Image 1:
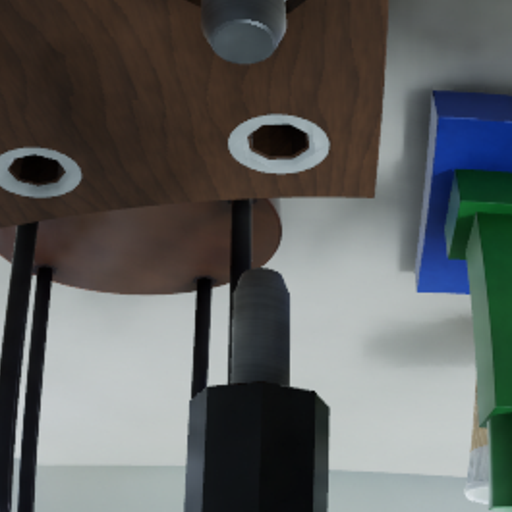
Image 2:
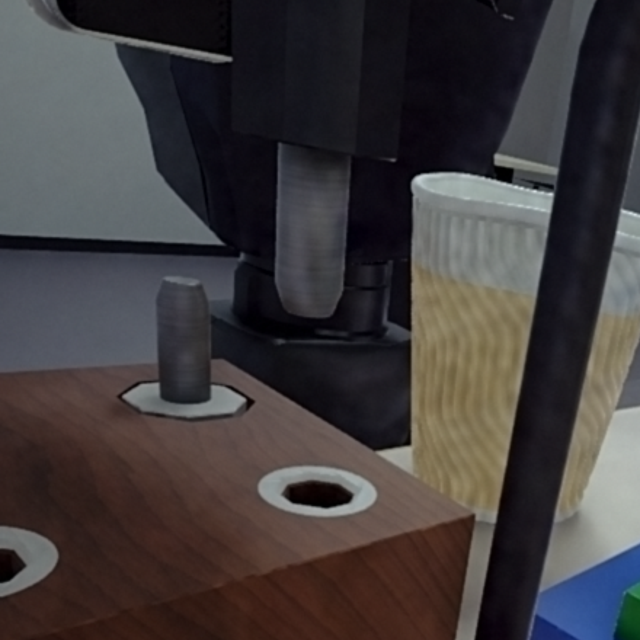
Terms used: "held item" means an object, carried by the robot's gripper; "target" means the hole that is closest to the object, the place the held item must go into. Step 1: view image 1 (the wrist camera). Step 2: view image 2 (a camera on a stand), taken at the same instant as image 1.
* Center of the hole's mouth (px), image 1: (278, 145)
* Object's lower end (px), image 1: (261, 276)
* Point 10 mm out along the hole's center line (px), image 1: (279, 183)
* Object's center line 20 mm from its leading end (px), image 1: (260, 379)
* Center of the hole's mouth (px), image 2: (318, 489)
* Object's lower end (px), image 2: (308, 312)
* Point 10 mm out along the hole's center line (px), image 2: (321, 437)
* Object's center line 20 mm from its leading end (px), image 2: (314, 174)
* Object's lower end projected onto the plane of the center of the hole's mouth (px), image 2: (298, 491)
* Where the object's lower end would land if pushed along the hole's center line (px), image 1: (261, 144)

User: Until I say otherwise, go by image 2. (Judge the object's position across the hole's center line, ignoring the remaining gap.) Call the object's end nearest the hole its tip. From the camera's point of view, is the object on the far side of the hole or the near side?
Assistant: The near side

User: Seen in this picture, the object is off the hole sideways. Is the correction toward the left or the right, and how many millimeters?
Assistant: Toward the right, 3 mm

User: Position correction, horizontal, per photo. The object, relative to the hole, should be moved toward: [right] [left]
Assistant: Right
